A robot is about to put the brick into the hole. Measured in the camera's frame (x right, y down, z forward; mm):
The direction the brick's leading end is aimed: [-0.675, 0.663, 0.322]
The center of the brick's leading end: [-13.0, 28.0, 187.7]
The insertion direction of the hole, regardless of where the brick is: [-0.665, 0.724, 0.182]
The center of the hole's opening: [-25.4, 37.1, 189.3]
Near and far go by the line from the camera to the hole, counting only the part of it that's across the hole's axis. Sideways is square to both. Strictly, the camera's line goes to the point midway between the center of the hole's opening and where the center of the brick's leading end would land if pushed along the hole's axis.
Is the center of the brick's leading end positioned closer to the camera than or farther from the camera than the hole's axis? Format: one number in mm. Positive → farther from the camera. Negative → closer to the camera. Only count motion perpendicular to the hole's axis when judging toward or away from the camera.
+1.3

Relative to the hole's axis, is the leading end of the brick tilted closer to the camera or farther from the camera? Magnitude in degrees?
farther, 8 degrees

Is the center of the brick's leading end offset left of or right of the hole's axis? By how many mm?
right, 2.9 mm
